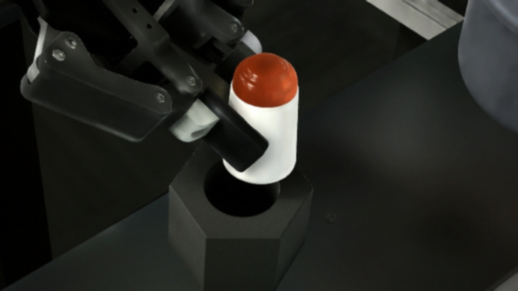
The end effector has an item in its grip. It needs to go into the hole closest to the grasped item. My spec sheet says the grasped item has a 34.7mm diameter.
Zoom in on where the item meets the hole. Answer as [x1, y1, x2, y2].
[140, 40, 370, 270]
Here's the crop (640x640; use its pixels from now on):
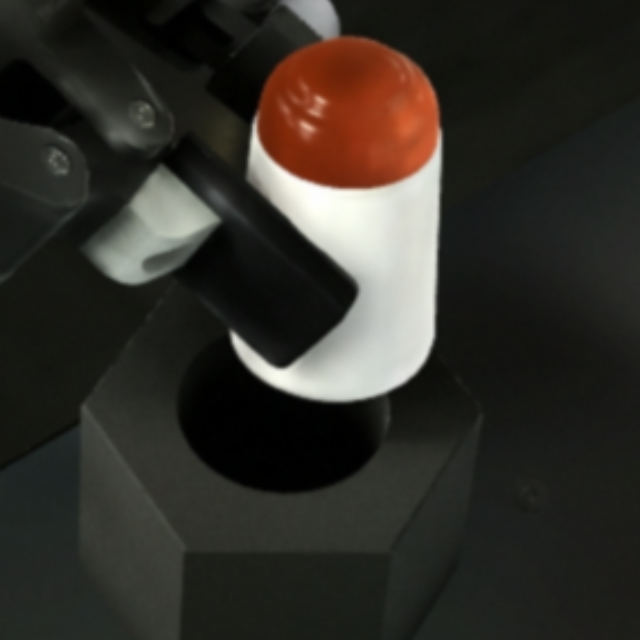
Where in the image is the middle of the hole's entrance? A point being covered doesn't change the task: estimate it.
[283, 406]
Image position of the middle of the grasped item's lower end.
[330, 339]
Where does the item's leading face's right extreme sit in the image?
[427, 347]
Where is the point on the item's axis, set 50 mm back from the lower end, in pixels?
[349, 111]
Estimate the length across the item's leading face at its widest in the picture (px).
195 px
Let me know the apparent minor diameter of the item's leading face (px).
133 px
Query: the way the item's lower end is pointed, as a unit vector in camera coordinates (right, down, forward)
[-0.06, 0.73, 0.68]
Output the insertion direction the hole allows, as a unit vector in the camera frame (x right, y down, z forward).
[-0.06, 0.63, 0.78]
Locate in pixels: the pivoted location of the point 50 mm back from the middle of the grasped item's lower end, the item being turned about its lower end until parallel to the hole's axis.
[350, 144]
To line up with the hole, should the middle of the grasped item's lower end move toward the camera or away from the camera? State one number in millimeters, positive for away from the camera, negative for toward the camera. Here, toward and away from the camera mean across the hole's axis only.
-7
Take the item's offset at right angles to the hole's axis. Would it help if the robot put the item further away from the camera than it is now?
No
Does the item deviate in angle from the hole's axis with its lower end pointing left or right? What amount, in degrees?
right, 0.7°
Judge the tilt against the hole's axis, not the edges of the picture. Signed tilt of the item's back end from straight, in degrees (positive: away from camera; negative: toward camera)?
+8.4°
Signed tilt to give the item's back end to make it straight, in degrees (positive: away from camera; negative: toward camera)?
-8.4°
